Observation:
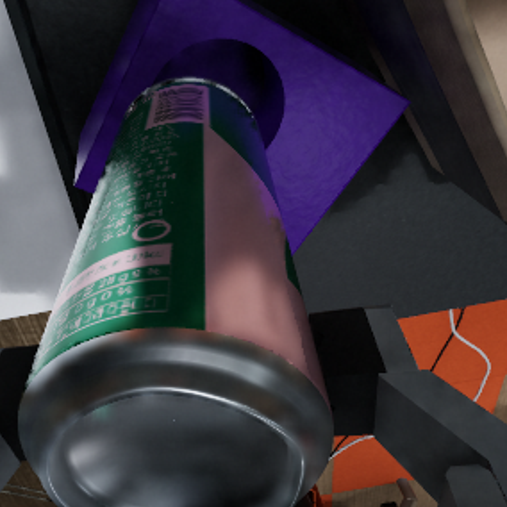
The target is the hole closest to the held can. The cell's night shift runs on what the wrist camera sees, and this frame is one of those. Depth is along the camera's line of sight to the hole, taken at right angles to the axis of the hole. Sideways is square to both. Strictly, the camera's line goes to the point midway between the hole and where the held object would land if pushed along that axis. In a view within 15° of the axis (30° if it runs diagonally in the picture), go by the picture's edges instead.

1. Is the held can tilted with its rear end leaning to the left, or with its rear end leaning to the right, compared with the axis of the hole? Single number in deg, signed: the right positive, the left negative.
-7
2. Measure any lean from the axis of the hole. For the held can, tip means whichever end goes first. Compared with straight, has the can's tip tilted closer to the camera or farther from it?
Farther from the camera.
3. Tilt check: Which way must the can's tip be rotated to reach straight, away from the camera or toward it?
The tip must be rotated 4° toward the camera.
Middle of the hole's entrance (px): [215, 112]
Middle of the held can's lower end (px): [188, 148]
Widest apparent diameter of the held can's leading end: 142 px
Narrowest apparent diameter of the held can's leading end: 134 px
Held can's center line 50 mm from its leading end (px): [184, 216]
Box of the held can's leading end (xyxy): [118, 75, 260, 210]
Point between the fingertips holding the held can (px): [180, 344]
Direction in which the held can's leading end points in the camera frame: [0.06, -0.57, 0.82]
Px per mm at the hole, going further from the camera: 2.4
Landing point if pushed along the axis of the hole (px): [181, 124]
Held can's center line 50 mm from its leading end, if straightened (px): [208, 218]
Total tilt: 8°
